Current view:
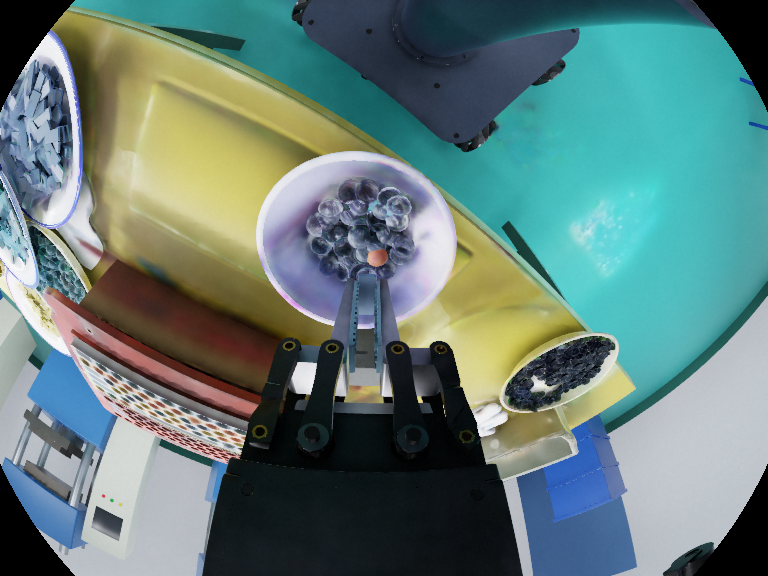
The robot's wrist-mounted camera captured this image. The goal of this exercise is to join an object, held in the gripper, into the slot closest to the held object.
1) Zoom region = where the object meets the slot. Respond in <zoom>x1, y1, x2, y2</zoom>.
<zoom>280, 250, 420, 390</zoom>
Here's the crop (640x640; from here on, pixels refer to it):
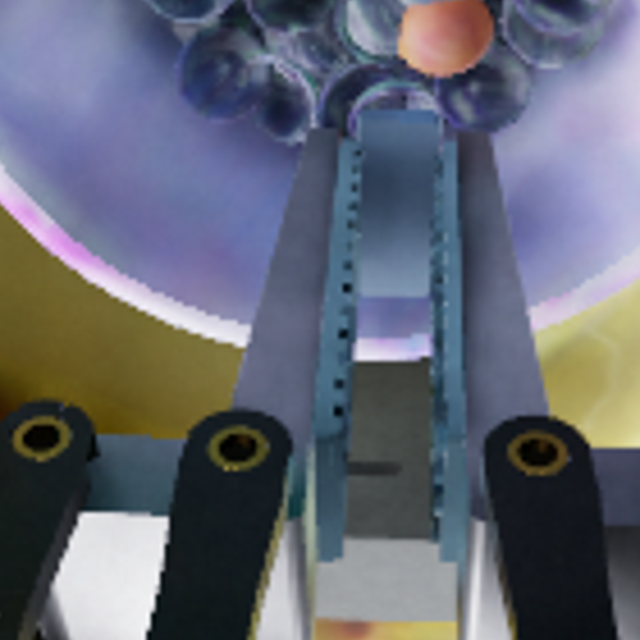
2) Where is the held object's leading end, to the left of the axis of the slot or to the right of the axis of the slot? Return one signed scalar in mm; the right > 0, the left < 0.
2.2
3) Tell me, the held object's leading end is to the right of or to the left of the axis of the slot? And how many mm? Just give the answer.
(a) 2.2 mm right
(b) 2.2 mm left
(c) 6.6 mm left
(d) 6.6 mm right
a
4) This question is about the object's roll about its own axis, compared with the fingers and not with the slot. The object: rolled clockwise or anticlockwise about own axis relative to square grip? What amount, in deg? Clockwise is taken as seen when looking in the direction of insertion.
anticlockwise, 2°
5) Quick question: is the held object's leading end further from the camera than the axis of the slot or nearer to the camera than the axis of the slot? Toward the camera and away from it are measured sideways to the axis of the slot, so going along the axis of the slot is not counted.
further
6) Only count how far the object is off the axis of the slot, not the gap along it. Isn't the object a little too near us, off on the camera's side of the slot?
No
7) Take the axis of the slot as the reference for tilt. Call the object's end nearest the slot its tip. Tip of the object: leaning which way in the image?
Right
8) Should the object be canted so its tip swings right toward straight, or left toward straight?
Left
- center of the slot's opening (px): [364, 469]
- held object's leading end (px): [394, 293]
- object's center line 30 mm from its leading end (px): [398, 139]
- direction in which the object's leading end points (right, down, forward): [-0.06, 0.78, 0.62]
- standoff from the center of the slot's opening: 40.1 mm
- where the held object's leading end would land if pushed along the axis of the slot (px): [378, 451]
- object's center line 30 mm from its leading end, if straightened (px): [410, 143]
